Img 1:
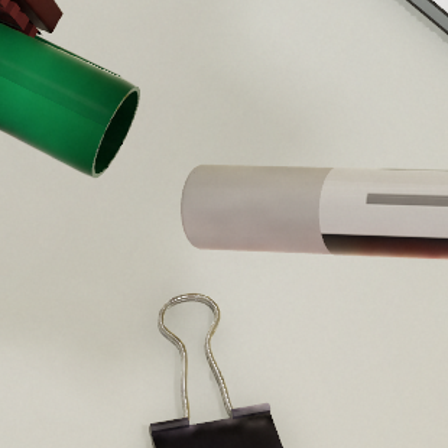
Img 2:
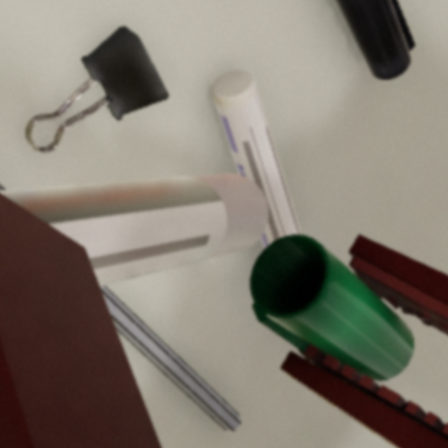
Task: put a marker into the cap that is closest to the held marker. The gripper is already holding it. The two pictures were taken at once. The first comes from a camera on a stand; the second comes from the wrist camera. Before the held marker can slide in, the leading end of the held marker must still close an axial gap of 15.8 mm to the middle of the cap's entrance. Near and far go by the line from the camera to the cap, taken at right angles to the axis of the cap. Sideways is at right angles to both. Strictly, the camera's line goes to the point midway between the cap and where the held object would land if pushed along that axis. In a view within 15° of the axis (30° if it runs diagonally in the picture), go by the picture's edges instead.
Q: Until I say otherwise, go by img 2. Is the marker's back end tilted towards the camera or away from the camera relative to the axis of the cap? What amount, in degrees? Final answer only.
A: Towards, 25°
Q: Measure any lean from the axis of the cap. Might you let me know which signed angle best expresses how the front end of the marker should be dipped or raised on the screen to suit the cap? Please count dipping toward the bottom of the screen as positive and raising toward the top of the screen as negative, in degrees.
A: +13°
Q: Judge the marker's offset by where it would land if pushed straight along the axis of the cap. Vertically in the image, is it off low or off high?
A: High
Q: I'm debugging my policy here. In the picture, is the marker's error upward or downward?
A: Upward
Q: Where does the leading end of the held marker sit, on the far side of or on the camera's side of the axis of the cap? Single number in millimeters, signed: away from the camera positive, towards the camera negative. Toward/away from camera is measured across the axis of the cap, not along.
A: +6.6
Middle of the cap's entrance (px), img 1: (116, 132)
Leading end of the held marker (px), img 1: (197, 206)
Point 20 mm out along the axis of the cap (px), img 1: (229, 187)
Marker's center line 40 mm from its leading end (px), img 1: (434, 214)
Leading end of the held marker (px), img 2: (232, 212)
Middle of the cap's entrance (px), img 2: (289, 275)
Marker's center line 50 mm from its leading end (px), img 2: (122, 230)
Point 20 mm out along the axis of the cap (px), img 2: (236, 234)
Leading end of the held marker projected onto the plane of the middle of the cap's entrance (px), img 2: (274, 245)
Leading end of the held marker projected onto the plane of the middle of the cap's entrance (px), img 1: (109, 163)
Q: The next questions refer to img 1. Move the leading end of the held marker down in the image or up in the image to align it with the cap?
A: Up
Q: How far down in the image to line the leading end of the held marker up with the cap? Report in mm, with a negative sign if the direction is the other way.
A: -4.8
